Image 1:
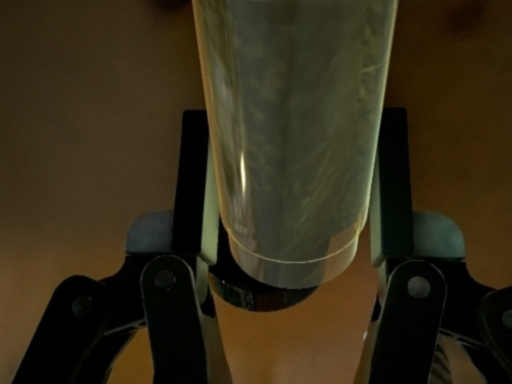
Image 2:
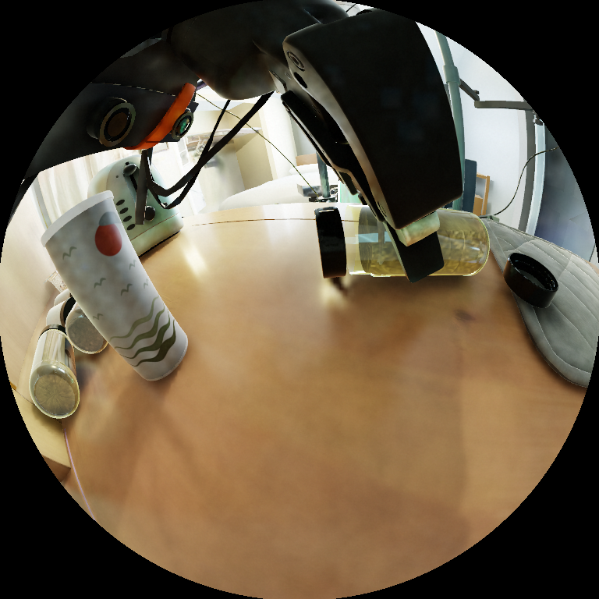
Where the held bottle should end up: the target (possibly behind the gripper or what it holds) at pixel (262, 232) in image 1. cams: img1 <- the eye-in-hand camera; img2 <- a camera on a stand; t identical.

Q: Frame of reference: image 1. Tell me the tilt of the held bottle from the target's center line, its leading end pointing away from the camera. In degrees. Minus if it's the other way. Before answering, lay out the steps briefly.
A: Leading end at (292, 236)
50 mm back along its center line: (293, 99)
If it were straight, that would be at (286, 107)
The difference has a component of 8.0 px further from the camera
At about 2.5 px/mm, that's 8.0 / 2.5 = 3.2 mm
Its tail end leans asin(3.2 / 50) = 4° that way, so its leading end points nearer to the camera
Answer: -4
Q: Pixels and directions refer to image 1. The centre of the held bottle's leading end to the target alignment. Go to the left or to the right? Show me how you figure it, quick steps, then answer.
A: Leading end at (292, 236), target at (262, 232)
Gap along the axis ≈ 3.8 mm
Pushed straight in, it lands at (293, 244)
Its miss has a component of 29.2 px to the right
Scale that way ≈ 3.1 px/mm
Offset = 29.2 / 3.1 = 9.4 mm
Answer: Left
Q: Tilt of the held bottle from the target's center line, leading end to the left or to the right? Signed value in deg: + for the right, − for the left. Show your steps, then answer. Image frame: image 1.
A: Leading end at (292, 236)
50 mm back along its center line: (293, 99)
If it were straight, that would be at (286, 107)
The difference has a component of 8.4 px to the right
At about 4.13 px/mm, that's 8.4 / 4.13 = 2.0 mm
Its tail end leans asin(2.0 / 50) = 2° that way, so its leading end points to the left
Answer: -2
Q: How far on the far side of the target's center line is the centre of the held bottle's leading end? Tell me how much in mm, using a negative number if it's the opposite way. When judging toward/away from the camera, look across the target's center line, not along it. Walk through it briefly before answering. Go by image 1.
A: Image 1: leading end at (292, 236), target at (262, 232)
Image 2: leading end at (349, 239), target at (340, 241)
Let g be the gap along the axis, d the offset away from image 1's camera, and s the offset to the right in image 1
s ≈ 9.4 mm
In image 1 it looks -2.4 mm out along the axis: 0.63 g + 0.78 d - 0.04 s = -2.4
In image 2 it looks 5.0 mm out along the axis: 0.99 g - 0.06 d + 0.1 s = 5.0
Solving: g = 3.8 mm, d = -5.6 mm
Answer: -5.6
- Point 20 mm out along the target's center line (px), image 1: (257, 190)
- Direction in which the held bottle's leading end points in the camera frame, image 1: [0.05, 0.73, 0.68]
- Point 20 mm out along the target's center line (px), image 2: (371, 238)
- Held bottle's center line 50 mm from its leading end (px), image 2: (426, 240)
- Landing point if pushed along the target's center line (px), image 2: (342, 240)
